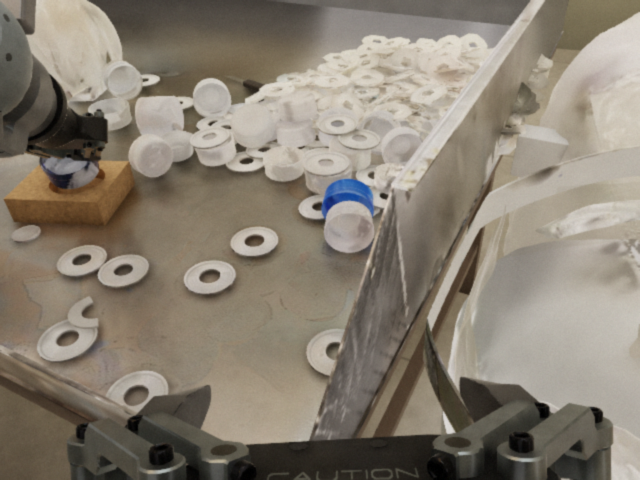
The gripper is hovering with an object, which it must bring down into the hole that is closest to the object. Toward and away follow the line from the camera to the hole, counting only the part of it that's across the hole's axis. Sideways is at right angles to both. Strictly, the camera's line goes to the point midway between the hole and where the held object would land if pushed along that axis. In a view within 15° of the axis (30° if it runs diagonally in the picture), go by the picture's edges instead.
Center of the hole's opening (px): (77, 179)
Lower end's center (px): (74, 172)
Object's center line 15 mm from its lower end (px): (70, 163)
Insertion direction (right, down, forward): [0.03, 0.79, 0.61]
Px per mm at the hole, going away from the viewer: 0.4
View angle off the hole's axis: 62.6°
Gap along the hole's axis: 9 mm
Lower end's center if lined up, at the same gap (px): (75, 173)
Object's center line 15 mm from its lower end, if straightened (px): (71, 161)
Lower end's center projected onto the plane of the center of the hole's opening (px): (77, 178)

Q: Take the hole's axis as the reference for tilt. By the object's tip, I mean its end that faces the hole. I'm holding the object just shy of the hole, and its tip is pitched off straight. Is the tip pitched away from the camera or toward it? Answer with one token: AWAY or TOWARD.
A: AWAY

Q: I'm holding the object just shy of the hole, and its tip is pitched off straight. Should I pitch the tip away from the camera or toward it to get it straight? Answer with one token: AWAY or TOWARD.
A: TOWARD

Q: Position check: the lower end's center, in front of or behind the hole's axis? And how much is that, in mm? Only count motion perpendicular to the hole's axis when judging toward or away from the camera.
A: Can't tell exactly from this view: probably between 1 mm in front and 10 mm behind. I'd look again from closer, or from another side.

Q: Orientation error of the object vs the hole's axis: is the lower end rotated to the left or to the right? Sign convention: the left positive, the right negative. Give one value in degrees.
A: -5.0

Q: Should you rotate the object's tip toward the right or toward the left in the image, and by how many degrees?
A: Toward the left, 5.0°
